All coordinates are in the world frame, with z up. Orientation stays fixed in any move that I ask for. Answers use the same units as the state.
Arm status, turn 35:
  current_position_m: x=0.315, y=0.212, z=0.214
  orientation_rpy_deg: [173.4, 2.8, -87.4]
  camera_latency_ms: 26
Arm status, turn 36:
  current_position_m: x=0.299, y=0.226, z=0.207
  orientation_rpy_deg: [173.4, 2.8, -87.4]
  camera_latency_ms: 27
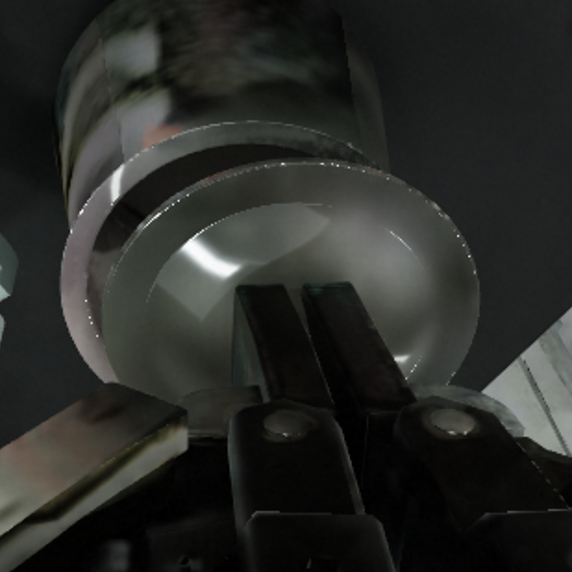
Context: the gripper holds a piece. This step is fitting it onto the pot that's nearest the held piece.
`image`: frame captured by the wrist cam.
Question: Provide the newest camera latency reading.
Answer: 27 ms
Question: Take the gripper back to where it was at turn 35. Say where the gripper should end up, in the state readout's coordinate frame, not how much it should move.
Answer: x=0.315, y=0.212, z=0.214
